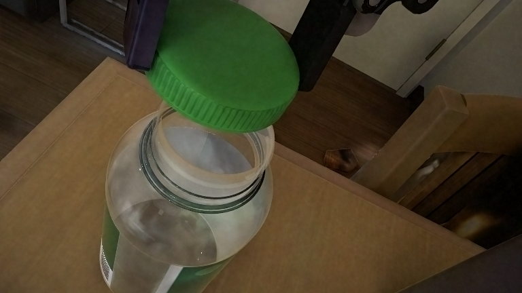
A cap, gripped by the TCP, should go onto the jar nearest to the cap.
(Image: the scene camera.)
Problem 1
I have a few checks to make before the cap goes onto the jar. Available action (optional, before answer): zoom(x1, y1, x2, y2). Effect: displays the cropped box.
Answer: zoom(110, 0, 340, 230)
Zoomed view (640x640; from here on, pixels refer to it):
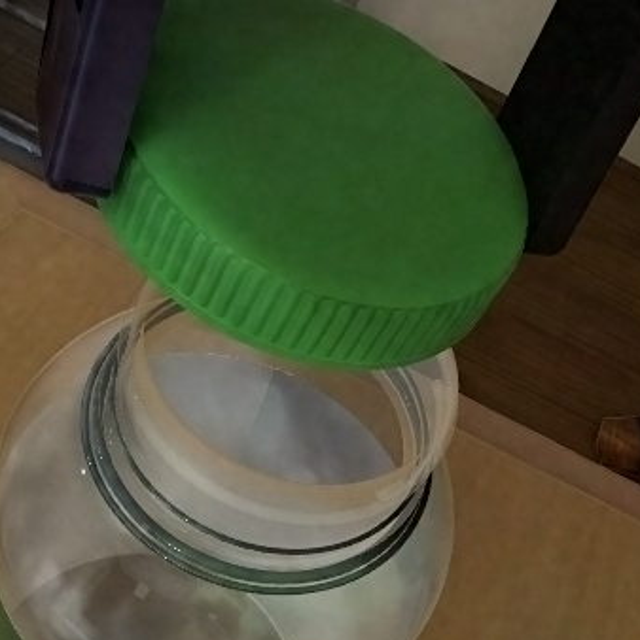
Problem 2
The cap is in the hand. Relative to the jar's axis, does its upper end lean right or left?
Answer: right
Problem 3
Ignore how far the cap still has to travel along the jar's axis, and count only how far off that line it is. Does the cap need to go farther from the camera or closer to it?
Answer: Closer to the camera, by 13.7 mm.
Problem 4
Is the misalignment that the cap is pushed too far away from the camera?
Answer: Yes
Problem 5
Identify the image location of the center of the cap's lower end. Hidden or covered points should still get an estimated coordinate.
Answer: (306, 192)
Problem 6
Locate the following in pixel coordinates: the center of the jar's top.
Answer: (305, 346)
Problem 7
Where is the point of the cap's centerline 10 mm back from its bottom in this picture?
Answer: (333, 140)
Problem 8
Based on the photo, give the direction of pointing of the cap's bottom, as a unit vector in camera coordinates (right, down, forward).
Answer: [-0.43, 0.53, 0.74]
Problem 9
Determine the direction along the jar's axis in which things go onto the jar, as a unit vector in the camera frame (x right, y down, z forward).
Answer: [-0.36, 0.55, 0.75]
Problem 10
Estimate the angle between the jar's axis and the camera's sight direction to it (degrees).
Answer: 41
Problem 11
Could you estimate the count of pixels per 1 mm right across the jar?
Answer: 7.1
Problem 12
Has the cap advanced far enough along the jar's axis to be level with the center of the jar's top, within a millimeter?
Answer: no
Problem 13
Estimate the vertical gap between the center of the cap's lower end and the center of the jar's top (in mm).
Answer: 14.6
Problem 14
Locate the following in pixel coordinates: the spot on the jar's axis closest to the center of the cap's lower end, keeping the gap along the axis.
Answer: (335, 281)
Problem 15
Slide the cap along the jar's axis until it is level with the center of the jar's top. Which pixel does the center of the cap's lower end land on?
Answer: (280, 261)
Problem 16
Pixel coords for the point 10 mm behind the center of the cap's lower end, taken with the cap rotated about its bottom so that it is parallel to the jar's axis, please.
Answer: (327, 138)
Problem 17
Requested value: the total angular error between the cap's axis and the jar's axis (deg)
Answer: 4
